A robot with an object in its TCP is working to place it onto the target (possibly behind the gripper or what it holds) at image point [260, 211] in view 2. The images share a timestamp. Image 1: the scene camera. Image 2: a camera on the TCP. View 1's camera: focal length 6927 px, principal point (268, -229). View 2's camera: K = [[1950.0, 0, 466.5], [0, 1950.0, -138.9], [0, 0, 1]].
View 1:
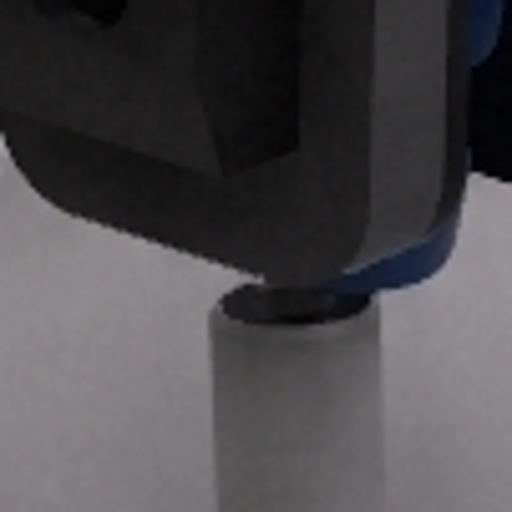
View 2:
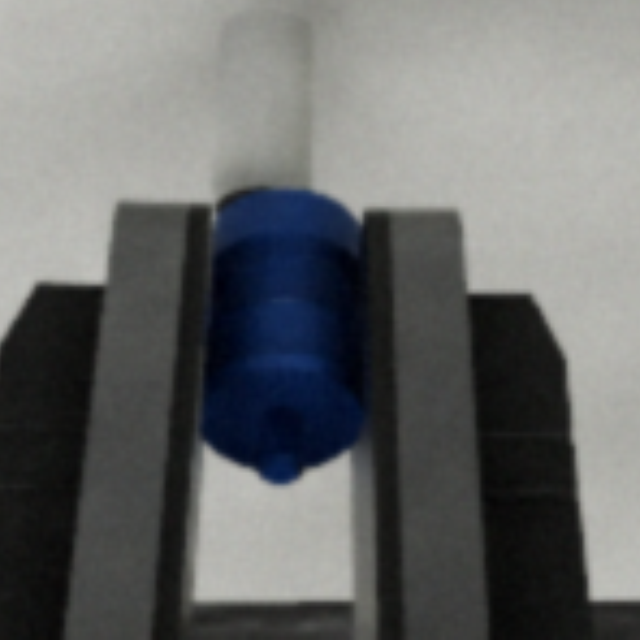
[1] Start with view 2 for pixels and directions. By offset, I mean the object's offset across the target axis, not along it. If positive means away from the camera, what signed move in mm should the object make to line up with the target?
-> +3 mm
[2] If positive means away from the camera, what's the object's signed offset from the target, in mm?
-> -3 mm
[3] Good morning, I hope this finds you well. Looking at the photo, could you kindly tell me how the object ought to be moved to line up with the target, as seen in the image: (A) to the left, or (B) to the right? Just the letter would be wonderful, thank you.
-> A
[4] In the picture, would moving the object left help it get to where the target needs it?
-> Yes
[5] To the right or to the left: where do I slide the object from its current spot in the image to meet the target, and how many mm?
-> To the left, 2 mm
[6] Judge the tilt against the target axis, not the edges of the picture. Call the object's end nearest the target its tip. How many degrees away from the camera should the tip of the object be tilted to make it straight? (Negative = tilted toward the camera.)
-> -15°
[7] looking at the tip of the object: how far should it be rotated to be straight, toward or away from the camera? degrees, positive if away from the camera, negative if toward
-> -15°
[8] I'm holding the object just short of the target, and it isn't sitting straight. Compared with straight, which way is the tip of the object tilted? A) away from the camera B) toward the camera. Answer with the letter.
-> A
